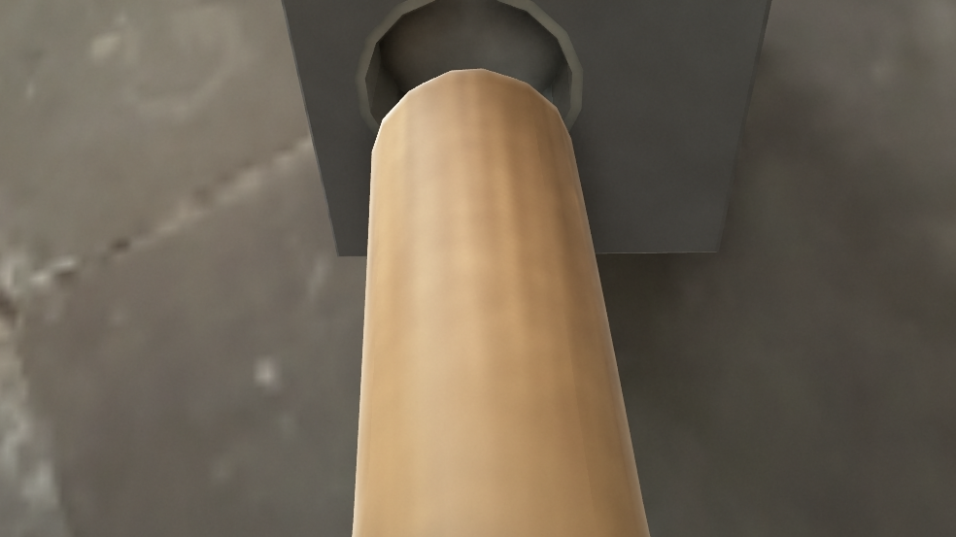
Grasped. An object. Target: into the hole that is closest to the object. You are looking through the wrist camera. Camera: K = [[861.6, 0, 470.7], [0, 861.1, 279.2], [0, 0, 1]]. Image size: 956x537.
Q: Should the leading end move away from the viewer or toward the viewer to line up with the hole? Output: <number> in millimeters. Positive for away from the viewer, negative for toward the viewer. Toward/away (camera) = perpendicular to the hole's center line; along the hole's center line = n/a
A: 0.1

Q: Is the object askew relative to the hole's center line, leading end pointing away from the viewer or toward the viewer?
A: Away

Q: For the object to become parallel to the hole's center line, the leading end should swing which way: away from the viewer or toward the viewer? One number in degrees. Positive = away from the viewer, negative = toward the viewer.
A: -5

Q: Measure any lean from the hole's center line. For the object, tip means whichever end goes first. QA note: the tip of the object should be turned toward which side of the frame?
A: Right

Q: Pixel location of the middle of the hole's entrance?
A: (468, 92)

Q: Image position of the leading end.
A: (469, 136)

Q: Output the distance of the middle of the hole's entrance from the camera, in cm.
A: 13.7 cm

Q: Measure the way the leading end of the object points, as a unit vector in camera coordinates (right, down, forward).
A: [-0.07, -0.66, 0.75]

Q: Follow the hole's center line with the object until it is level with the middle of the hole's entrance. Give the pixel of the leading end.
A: (472, 92)
